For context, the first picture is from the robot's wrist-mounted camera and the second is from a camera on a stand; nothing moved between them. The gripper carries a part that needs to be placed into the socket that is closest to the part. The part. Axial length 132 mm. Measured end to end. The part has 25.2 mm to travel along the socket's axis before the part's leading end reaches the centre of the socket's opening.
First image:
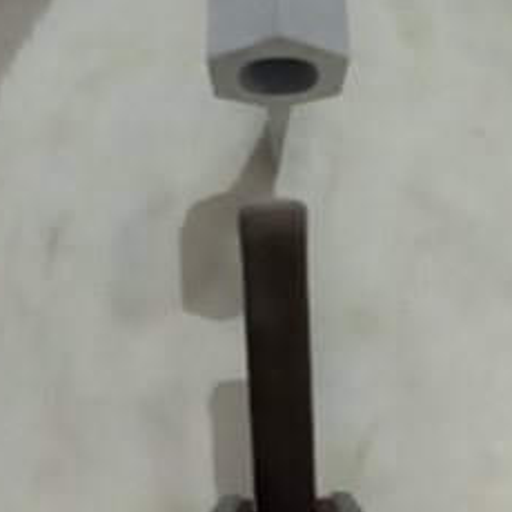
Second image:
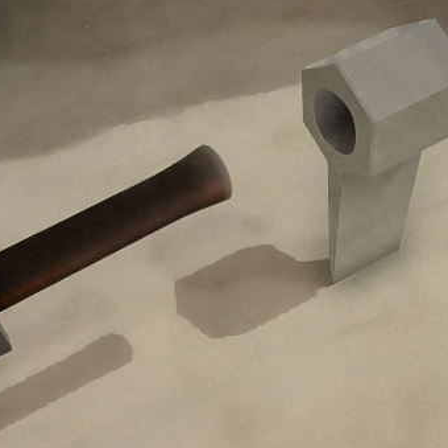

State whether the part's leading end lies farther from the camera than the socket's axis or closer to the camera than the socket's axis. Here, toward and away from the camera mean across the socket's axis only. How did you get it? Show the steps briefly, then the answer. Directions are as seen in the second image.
The second image: leading end at [221, 169], socket at [334, 122]
The first image: leading end at [272, 204], socket at [278, 77]
Let g be the gap along the axis, d the offset away from the second image's camera, and s the offset downward in the second image
s ≈ -1.2 mm
In the second image it looks 22.8 mm out along the axis: 0.88 g + 0.47 d = 22.8
In the first image it looks -1.6 mm across the axis (right is positive): -0.74 d + 0.67 s = -1.6
Solving: g = 25.3 mm, d = 1.1 mm
=> Farther
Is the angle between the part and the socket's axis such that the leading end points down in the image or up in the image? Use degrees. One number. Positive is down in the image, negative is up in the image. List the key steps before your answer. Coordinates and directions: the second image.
Leading end at [221, 169]
30 mm back along its center line: [83, 238]
If it were straight, that would be at [82, 235]
The difference has a component of 3.7 px down in the image
At about 5.34 px/mm, that's 3.7 / 5.34 = 0.7 mm
Its tail end leans asin(0.7 / 30) = 1° that way, so its leading end points up in the image
=> -1
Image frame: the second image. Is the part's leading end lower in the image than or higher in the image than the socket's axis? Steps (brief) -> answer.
Leading end at [221, 169], socket at [334, 122]
Gap along the axis ≈ 25.2 mm
Pushed straight in, it lands at [329, 117]
Its miss has a component of 5.8 px up in the image
Scale that way ≈ 4.96 px/mm
Offset = 5.8 / 4.96 = 1.2 mm
=> Higher
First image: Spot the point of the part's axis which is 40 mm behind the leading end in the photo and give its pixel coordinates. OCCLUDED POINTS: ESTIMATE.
[282, 444]
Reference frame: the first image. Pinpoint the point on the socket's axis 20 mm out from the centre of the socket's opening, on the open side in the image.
[281, 175]
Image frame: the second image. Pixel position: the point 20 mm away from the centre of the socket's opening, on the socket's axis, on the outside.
[248, 163]
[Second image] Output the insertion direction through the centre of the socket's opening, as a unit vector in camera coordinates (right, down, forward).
[0.88, -0.44, 0.16]
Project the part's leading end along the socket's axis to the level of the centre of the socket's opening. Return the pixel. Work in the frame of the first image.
[268, 77]
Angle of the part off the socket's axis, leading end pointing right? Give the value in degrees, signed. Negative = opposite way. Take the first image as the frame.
-1
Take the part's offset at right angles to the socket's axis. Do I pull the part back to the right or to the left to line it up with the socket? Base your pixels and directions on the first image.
right
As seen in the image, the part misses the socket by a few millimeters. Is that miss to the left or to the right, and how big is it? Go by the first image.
To the left, 1.6 mm
